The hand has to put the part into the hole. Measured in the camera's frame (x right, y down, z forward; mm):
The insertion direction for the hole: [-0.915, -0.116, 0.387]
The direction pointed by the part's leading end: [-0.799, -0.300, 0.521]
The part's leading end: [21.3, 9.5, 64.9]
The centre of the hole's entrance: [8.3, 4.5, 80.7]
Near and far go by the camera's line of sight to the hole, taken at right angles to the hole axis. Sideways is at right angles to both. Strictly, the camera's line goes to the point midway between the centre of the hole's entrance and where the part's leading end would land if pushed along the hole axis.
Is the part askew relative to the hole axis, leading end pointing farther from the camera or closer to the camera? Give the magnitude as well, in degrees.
9 degrees farther

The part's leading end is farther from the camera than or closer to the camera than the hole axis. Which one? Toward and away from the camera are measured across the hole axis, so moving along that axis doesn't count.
closer

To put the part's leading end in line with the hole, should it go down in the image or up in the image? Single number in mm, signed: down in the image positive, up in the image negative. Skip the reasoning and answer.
-4

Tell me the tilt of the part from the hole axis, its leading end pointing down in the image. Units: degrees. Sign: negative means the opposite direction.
-12
